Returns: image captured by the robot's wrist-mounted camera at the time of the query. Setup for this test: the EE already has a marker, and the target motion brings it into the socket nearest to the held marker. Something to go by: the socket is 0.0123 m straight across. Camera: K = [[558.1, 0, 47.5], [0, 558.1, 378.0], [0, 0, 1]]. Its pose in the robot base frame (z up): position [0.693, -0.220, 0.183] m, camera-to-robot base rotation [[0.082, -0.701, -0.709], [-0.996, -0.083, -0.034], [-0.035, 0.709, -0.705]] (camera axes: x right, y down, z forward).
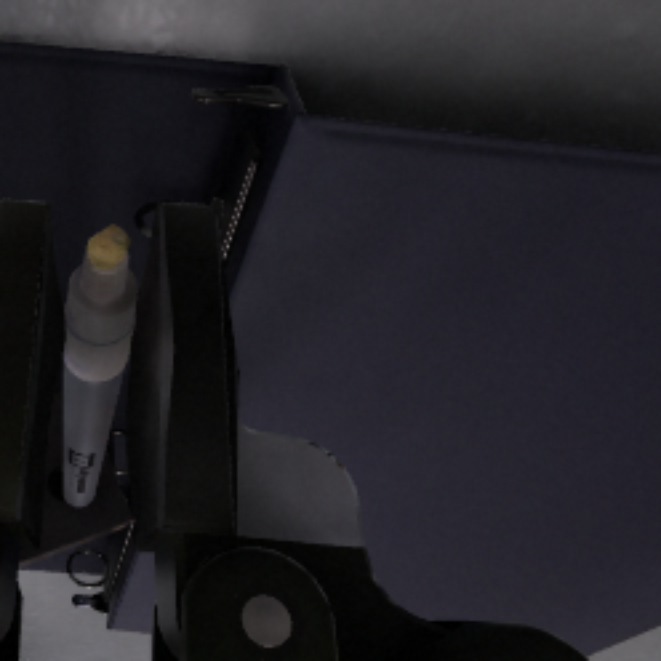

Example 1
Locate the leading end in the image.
(78, 491)
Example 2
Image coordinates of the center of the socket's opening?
(66, 483)
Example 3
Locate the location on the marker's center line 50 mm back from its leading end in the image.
(84, 445)
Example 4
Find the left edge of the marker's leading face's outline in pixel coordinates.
(63, 491)
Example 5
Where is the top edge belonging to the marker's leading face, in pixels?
(78, 476)
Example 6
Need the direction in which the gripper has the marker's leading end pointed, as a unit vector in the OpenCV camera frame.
[0.02, 0.41, 0.91]
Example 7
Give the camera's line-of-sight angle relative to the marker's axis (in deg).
13°
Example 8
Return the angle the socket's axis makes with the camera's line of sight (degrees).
13°
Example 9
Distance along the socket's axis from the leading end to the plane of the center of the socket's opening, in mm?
Can't tell exactly from nearly end-on: about 0 to 8 mm. A look from the side would help.
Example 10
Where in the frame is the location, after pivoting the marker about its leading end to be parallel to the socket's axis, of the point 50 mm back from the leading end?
(102, 453)
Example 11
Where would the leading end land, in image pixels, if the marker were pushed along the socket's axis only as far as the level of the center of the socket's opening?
(78, 492)
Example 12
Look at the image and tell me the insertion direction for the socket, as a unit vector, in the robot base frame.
[-0.92, 0.00, -0.39]
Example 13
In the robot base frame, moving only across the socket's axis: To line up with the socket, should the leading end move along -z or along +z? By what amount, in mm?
-z, 3 mm
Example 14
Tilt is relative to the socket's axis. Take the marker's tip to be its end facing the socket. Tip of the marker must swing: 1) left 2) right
1
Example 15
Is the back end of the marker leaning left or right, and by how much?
Left, 5°
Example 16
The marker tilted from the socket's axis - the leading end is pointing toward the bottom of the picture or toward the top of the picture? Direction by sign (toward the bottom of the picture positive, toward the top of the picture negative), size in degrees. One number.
2
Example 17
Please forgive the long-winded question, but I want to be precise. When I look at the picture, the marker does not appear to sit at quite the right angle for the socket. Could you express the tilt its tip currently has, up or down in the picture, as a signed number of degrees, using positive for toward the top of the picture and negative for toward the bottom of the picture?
-2°
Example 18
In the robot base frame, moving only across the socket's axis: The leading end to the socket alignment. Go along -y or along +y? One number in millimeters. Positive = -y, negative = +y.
-4
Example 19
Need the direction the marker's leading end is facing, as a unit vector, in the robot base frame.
[-0.93, -0.09, -0.35]
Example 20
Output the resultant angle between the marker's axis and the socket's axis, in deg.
5°
